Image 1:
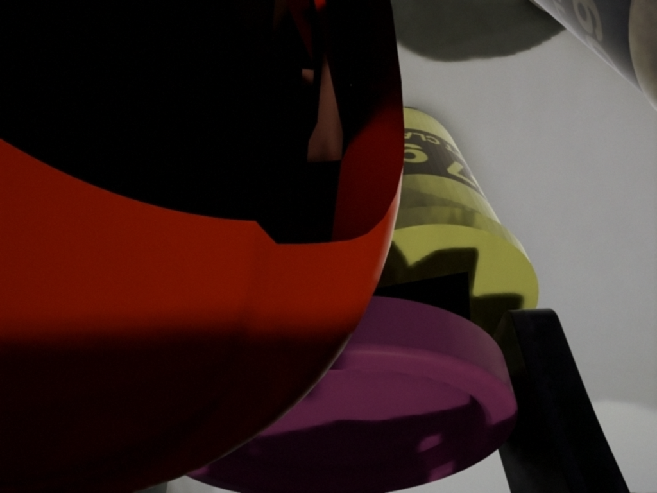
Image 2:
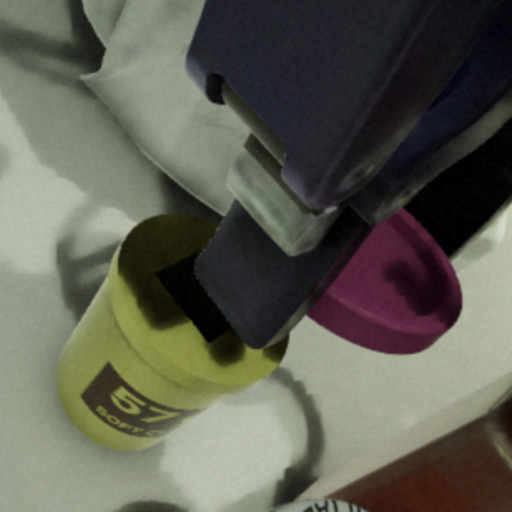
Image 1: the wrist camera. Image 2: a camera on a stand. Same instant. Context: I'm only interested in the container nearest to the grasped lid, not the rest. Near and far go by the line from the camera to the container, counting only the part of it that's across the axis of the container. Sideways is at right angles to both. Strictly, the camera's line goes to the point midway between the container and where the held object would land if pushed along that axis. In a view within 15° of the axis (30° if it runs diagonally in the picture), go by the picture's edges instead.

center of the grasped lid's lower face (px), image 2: [342, 258]
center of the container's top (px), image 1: [418, 316]
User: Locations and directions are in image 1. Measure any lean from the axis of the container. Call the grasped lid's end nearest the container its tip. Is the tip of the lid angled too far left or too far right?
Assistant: Too far right
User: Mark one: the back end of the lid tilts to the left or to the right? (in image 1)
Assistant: left
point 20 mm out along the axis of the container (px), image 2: [255, 242]
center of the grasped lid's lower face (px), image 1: [331, 395]
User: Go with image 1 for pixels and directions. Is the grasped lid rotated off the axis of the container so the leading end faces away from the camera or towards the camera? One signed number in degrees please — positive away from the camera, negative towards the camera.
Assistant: -8
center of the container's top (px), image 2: [207, 292]
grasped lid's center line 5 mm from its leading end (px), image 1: [333, 427]
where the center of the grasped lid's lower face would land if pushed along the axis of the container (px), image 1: [324, 283]
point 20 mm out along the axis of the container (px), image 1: [440, 407]
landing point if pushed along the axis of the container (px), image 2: [281, 311]
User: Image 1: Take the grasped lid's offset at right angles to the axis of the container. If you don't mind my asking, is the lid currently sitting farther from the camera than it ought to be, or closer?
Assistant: closer
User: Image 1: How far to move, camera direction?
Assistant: 13 mm away from the camera.
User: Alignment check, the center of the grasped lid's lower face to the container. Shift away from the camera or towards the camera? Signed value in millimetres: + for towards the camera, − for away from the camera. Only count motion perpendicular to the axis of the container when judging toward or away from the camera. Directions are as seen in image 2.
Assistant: 14
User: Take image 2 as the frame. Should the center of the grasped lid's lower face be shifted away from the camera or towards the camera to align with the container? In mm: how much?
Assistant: towards, 14 mm
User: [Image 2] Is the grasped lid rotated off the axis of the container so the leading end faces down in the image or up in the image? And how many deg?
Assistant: down, 7 degrees
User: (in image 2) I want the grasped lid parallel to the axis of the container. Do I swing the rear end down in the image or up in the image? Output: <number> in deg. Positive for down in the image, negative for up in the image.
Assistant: 7
